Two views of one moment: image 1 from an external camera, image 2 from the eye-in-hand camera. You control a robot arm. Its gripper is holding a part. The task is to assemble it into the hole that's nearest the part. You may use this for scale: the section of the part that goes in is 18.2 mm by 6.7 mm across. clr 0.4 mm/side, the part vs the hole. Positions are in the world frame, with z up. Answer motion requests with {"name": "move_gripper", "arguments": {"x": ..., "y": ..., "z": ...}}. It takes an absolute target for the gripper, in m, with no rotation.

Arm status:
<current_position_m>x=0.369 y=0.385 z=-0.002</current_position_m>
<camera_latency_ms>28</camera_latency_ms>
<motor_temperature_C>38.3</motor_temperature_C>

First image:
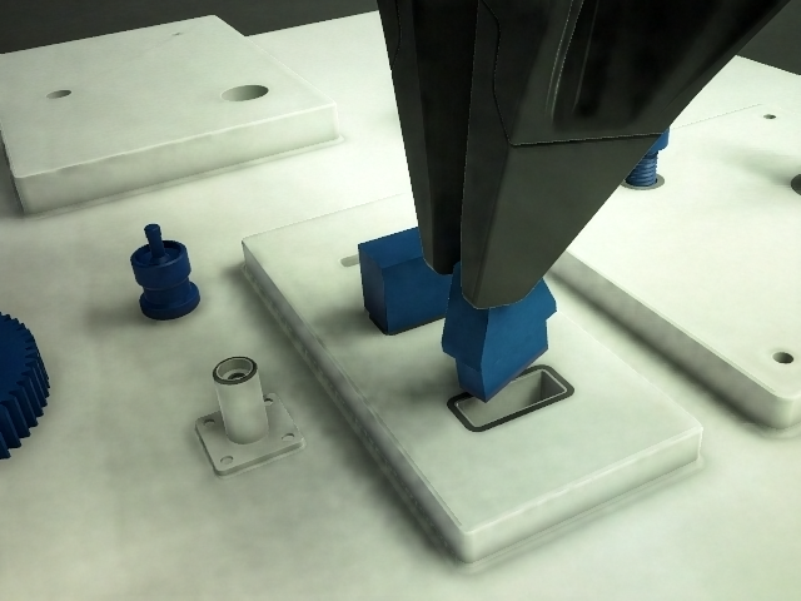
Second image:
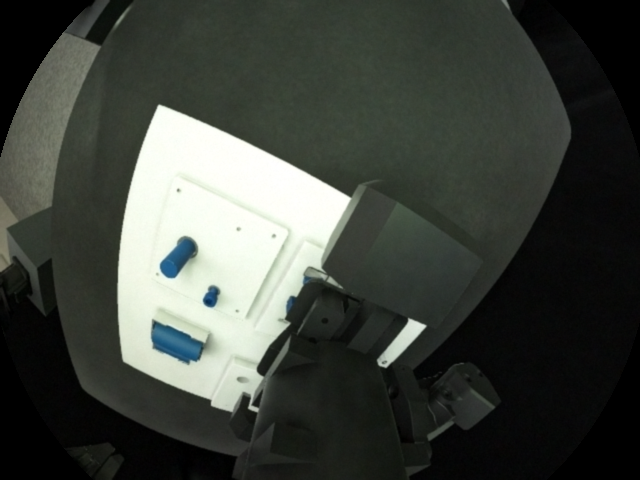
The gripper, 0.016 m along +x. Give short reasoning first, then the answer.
Now at x=0.369 y=0.385 z=-0.002
Move by x=0.016 y=0.000 z=0.000
x: 0.369 + 0.016 = 0.385
y: 0.385 + 0.000 = 0.385
z: -0.002 + 0.000 = -0.002
Final answer: {"name": "move_gripper", "arguments": {"x": 0.385, "y": 0.385, "z": -0.002}}
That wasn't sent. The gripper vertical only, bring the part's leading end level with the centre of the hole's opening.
{"name": "move_gripper", "arguments": {"x": 0.369, "y": 0.385, "z": -0.005}}
